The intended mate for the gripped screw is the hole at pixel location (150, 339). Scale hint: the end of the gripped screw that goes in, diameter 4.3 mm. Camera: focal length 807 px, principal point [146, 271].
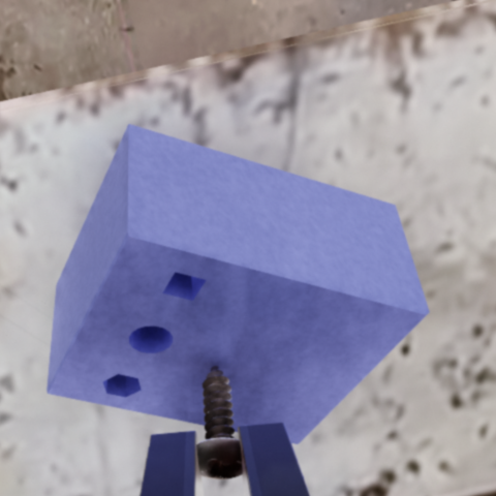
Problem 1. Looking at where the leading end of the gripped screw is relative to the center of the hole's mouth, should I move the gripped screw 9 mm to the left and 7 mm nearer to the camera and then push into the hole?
No. Tilt the gripped screw's back end 3.4 deg nearer to the camera, pivoting on its leading end. Then make that move, and slide it straight in.
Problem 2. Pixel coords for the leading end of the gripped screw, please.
[214, 367]
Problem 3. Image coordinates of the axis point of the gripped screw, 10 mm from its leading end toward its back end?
[218, 426]
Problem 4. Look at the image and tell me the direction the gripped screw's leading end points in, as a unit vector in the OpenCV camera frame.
[0.00, -0.77, 0.63]
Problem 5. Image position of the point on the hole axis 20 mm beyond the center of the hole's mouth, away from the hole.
[152, 462]
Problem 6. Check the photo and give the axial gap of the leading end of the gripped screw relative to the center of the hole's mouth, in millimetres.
0 mm
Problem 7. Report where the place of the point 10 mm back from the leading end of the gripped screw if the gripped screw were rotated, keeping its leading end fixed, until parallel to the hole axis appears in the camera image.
[219, 424]
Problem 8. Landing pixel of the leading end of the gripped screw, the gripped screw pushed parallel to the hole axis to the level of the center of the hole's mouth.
[214, 366]
